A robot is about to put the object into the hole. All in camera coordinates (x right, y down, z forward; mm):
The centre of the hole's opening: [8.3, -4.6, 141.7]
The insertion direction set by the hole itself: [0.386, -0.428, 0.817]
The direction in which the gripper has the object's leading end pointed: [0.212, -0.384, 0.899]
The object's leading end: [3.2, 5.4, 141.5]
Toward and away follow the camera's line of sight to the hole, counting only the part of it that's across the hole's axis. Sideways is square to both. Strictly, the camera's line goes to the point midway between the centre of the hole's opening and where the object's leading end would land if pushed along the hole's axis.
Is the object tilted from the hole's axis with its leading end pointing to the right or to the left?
left

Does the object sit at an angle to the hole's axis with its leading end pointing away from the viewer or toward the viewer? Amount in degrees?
9° away

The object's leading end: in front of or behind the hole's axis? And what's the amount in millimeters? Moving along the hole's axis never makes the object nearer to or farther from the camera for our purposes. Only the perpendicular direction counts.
8.9 mm behind
